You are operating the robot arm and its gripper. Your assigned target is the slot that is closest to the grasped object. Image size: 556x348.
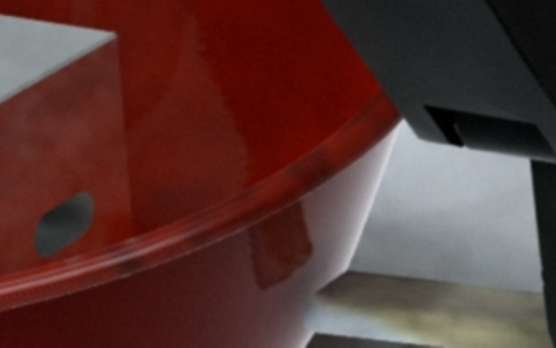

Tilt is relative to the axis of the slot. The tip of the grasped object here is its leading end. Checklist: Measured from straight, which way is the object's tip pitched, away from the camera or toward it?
The tip is pitched 2° away from the camera.

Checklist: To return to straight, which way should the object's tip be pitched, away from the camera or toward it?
The tip should be pitched 2° toward the camera.

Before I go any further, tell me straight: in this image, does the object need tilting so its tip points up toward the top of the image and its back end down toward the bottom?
Yes

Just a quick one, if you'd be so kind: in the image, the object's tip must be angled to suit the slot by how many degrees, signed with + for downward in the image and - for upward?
-4°

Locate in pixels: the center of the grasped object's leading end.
(325,300)

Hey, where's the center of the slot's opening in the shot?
(64,224)

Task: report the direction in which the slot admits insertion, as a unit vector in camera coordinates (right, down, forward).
[-0.85, -0.12, 0.52]

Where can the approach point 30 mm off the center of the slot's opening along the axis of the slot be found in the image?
(240,257)

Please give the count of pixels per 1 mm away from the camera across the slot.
3.9

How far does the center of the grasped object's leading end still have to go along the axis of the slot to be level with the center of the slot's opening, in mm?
44 mm

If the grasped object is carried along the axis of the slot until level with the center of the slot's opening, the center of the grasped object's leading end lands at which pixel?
(60,248)
